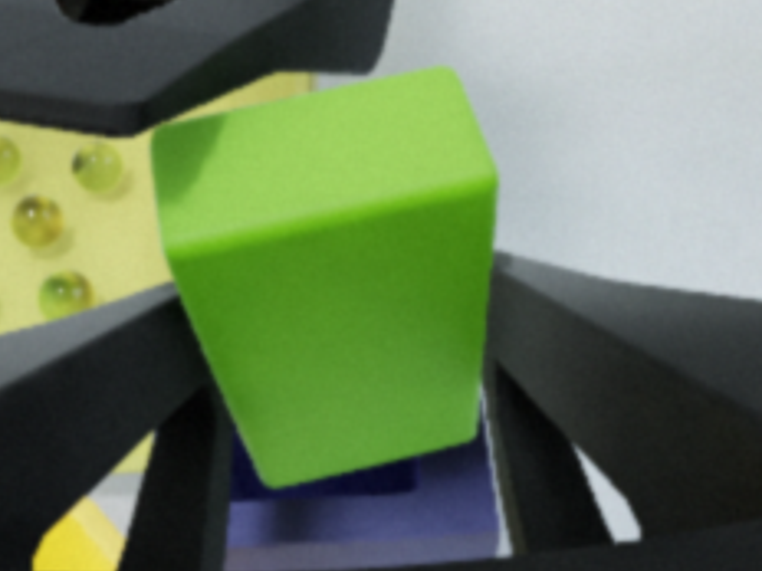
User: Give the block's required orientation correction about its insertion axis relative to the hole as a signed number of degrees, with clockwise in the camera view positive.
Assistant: 10.5°
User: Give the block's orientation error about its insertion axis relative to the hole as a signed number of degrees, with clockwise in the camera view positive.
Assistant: -10.5°
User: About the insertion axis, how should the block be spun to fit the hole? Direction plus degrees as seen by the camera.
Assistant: CW 10.5°
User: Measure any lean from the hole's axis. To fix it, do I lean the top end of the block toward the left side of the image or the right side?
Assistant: Right side
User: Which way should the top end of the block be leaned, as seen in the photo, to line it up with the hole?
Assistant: Right
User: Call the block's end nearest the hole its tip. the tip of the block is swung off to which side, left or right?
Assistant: right
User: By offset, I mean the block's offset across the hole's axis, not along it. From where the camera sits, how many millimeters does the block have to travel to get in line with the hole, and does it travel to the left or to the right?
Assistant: 7.6 mm, to the left
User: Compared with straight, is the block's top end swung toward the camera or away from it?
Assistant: The top end is swung toward the camera.
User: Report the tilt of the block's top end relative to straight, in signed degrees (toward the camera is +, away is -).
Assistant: +7.1°
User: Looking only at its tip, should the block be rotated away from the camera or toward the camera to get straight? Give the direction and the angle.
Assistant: Toward the camera, 7.1°
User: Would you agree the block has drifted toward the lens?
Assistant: Yes
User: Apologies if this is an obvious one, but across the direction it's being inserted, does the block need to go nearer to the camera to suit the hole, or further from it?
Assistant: further
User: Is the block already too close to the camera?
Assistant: Yes
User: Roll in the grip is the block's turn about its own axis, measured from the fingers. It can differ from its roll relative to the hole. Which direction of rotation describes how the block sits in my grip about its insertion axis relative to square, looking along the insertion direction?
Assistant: Counterclockwise
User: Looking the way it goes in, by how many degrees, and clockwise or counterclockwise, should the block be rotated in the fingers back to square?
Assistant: It should be rotated 10.4° clockwise back to square.
